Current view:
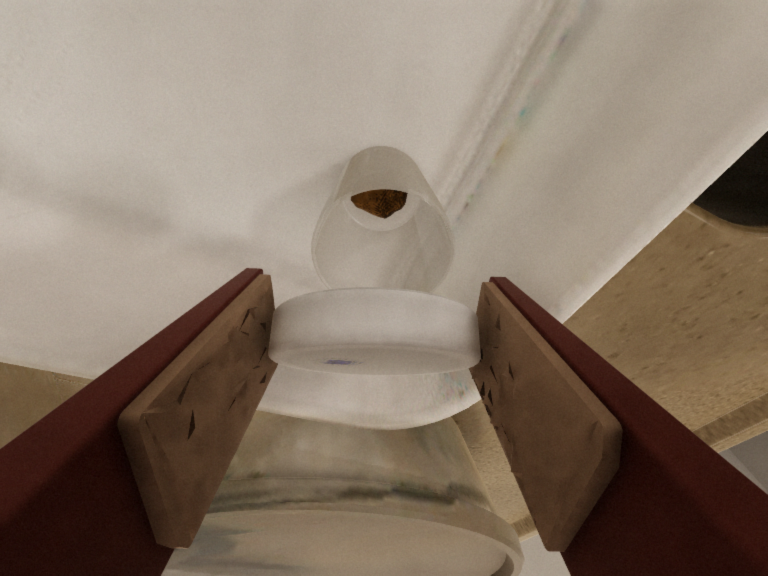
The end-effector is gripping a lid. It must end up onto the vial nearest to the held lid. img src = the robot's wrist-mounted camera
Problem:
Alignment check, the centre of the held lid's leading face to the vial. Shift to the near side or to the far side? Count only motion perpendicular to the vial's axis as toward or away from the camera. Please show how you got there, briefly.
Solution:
Leading end at (376, 323), vial at (383, 257)
Gap along the axis ≈ 22.3 mm
Pushed straight on, it lands at (376, 269)
Its miss has a component of 11.9 px to the far side
Scale that way ≈ 3.05 px/mm
Offset = 11.9 / 3.05 = 3.9 mm
So: near side
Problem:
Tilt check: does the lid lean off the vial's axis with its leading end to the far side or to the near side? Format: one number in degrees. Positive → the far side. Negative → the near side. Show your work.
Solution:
If it were straight, the lid would be seen about 43° from end-on
It's seen about 74° from end-on
Its rear end leans 74 - 43 = 31° to the far side, so its leading end points to the near side
So: -31
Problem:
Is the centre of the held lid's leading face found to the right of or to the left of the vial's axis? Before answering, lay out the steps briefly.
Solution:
Leading end at (376, 323), vial at (383, 257)
Gap along the axis ≈ 22.3 mm
Pushed straight on, it lands at (376, 269)
Its miss has a component of 7.3 px left
Scale that way ≈ 3.58 px/mm
Offset = 7.3 / 3.58 = 2.0 mm
So: left
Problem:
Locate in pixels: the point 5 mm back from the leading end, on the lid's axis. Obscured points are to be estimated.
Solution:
(375, 346)
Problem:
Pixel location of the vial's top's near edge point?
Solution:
(383, 184)
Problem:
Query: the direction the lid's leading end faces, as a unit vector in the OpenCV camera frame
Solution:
[0.02, -0.92, 0.38]
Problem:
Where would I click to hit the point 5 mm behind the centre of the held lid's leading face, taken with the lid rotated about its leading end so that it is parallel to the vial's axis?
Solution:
(376, 340)
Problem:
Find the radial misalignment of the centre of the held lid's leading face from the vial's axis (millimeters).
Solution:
4.4 mm
